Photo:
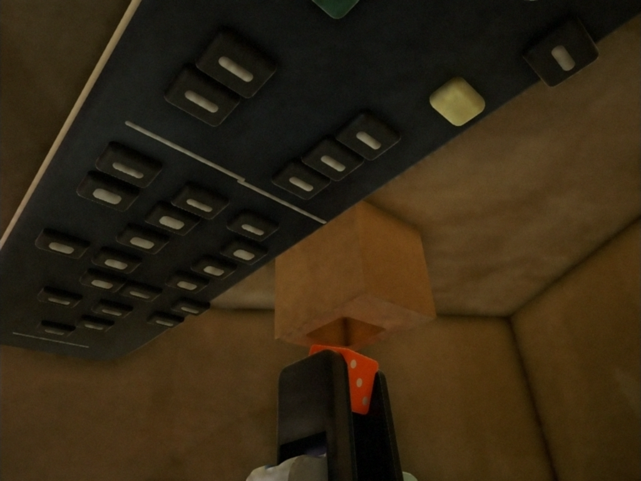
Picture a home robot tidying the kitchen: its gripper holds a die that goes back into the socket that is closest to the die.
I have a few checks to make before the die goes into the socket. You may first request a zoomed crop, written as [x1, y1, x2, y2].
[240, 300, 400, 460]
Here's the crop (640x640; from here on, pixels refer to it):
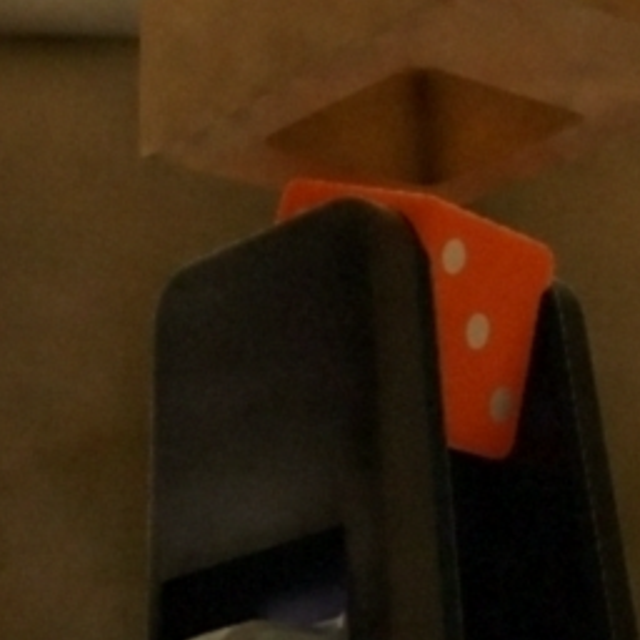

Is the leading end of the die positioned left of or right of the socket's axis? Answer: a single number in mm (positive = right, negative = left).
-0.5

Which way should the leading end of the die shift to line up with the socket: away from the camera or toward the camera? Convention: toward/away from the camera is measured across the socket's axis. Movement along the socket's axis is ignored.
Toward

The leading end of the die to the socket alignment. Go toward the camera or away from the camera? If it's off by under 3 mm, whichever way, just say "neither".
Toward
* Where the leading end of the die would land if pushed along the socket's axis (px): [417, 156]

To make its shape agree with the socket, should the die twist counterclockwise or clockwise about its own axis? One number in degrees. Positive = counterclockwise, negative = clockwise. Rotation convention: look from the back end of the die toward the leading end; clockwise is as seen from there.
+7

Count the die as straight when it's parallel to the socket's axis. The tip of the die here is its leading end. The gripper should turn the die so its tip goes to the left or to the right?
So the tip goes to the left.

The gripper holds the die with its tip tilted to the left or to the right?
The tip is tilted to the right.
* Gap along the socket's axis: 4.1 mm
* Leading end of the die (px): [422, 210]

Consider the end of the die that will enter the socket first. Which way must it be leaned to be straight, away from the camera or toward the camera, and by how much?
Away from the camera, 11°

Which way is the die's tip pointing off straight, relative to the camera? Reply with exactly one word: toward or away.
toward
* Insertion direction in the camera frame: [-0.05, -0.84, 0.54]
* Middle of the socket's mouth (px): [422, 130]
